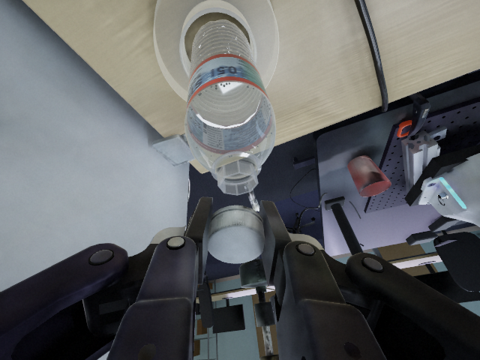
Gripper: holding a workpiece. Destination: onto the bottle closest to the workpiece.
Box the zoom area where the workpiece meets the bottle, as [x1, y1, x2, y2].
[180, 140, 300, 260]
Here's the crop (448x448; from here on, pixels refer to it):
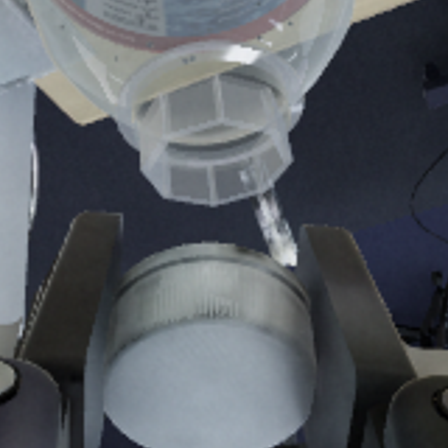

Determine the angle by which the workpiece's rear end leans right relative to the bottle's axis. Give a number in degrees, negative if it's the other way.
-4

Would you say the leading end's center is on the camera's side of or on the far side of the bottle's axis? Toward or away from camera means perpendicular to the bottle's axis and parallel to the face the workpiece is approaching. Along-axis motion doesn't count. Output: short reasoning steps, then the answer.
Leading end at [209, 322], bottle at [217, 165]
Gap along the axis ≈ 23.9 mm
Pushed straight on, it lands at [194, 178]
Its miss has a component of 10.0 px away from the camera
Scale that way ≈ 3.64 px/mm
Offset = 10.0 / 3.64 = 2.7 mm
Final answer: far side

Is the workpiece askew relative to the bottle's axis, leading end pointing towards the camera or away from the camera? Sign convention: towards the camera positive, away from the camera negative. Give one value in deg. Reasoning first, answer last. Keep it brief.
If it were straight, the workpiece would be seen about 67° from end-on
It's seen about 46° from end-on
Its rear end leans 67 - 46 = 21° towards the camera, so its leading end points away from the camera
Final answer: -21
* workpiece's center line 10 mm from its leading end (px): [209, 382]
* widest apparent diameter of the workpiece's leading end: 210 px
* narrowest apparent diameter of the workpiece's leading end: 150 px
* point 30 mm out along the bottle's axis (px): [242, 355]
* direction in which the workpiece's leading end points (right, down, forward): [-0.02, -0.53, 0.85]
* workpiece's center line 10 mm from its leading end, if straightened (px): [217, 396]
